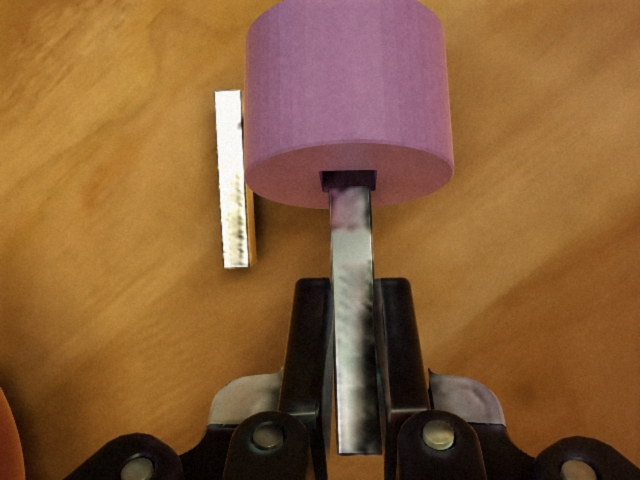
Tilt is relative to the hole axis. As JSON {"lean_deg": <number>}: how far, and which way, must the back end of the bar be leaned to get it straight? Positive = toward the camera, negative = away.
{"lean_deg": -2}

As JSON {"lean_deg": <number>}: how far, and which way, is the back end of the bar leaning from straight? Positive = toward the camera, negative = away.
{"lean_deg": 2}

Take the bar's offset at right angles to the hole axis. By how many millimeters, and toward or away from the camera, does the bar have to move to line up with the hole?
6 mm toward the camera.

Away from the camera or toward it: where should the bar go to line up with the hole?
Toward it

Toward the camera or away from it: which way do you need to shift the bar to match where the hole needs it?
Toward
